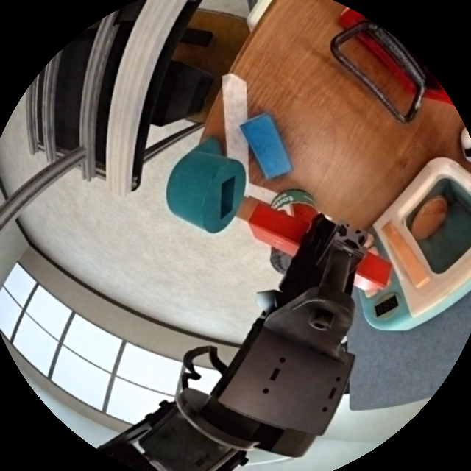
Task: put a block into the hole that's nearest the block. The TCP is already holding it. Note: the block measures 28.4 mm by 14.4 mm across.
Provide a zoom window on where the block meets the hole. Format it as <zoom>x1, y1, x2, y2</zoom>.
<zoom>180, 100, 430, 350</zoom>
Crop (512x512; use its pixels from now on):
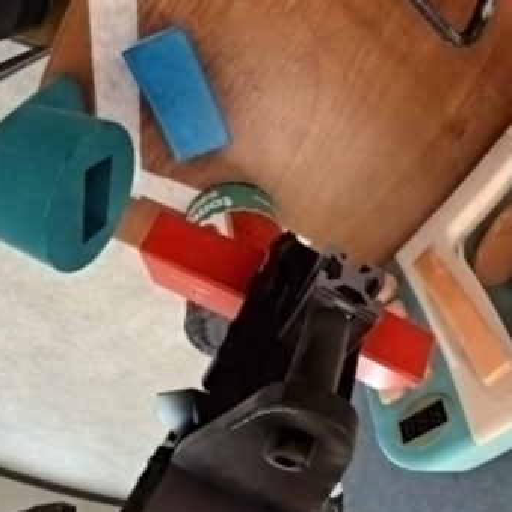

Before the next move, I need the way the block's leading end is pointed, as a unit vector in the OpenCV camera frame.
[-0.84, -0.40, 0.37]

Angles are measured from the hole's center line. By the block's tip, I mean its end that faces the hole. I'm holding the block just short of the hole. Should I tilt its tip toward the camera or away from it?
Toward the camera.

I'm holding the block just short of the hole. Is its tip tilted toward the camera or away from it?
Away from the camera.

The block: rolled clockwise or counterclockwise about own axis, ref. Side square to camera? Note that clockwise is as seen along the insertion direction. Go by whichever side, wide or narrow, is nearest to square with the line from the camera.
Clockwise

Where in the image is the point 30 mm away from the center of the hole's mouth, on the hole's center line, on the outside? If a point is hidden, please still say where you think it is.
[172, 229]

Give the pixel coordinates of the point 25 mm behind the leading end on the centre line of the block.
[228, 281]

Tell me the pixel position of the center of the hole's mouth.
[97, 200]

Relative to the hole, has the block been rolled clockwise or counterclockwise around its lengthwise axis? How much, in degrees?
33 deg counterclockwise

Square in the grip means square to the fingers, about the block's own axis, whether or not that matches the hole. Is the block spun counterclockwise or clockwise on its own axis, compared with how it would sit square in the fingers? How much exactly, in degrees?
24 deg counterclockwise

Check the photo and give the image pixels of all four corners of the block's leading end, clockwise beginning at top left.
[160, 208], [170, 248], [152, 282], [136, 250]

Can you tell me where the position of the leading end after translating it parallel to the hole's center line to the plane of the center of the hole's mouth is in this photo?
[80, 218]

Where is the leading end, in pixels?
[156, 249]

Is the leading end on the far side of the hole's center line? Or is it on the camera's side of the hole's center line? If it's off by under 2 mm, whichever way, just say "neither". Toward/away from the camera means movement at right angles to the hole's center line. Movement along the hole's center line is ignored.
Camera's side

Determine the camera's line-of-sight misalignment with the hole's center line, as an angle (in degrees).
63

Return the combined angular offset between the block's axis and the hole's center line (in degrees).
2
